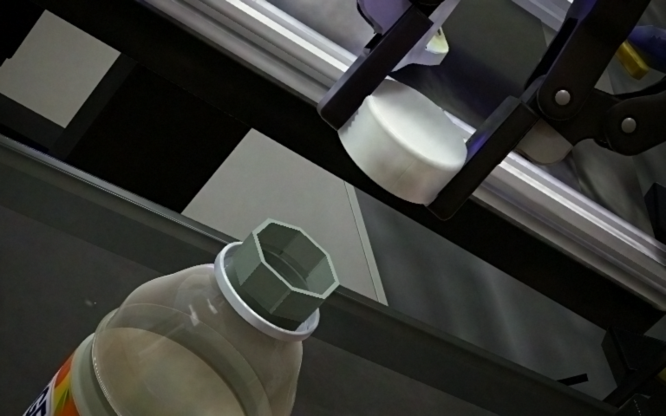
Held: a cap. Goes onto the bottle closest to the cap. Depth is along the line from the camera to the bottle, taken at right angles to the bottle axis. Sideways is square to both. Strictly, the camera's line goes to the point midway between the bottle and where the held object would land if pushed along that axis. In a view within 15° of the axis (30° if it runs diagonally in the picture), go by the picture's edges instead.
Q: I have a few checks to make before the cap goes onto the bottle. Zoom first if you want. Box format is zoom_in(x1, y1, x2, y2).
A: zoom_in(160, 40, 460, 340)
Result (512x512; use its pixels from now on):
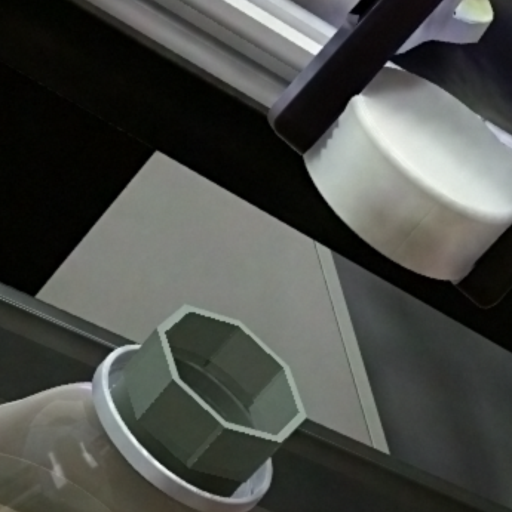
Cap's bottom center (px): (389, 200)
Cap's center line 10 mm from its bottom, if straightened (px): (428, 157)
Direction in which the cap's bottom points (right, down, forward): [-0.58, 0.67, 0.47]
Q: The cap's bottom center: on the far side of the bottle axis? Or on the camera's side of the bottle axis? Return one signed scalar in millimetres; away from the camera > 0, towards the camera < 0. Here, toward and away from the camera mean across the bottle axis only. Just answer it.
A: +12.2
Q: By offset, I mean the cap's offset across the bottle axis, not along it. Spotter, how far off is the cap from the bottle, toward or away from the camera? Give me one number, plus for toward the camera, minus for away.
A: -12.2 mm
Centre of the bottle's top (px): (233, 372)
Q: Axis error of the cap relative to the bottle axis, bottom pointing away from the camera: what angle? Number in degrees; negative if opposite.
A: -1
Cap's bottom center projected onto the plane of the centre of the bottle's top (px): (259, 343)
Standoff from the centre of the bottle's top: 35.0 mm
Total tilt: 1 deg
